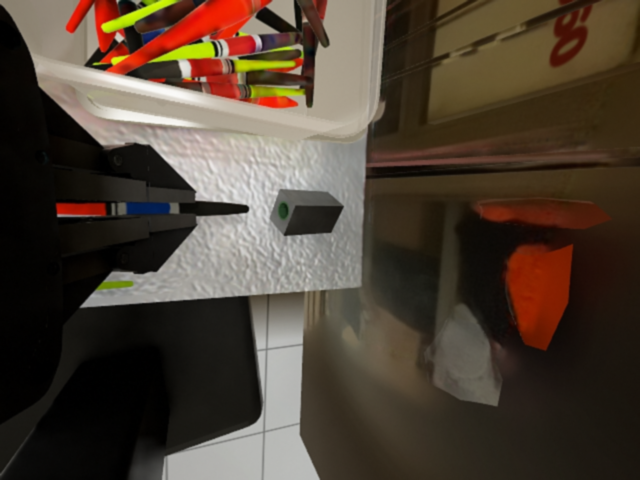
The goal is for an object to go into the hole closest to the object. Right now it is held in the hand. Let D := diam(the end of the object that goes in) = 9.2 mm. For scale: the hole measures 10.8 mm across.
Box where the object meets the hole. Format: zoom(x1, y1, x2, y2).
zoom(170, 130, 300, 260)
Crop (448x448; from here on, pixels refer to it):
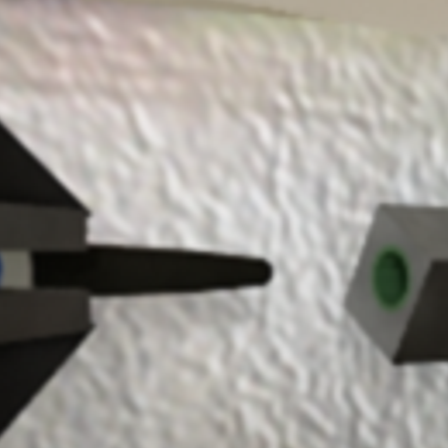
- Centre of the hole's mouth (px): (390, 278)
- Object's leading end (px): (269, 272)
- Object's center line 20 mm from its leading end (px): (162, 271)
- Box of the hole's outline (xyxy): [375, 251, 407, 305]
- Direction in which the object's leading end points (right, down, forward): [0.76, -0.06, 0.64]
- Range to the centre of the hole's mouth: 20.8 cm
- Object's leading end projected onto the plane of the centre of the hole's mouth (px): (378, 272)

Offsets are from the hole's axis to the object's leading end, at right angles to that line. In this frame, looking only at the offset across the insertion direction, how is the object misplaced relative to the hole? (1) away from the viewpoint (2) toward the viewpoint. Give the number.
1

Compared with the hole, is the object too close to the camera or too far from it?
Too far

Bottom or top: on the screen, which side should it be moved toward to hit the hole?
bottom

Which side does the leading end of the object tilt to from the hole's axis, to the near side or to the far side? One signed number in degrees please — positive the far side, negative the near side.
-3

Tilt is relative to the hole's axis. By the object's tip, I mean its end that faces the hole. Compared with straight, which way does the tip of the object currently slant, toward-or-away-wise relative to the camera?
Toward the camera
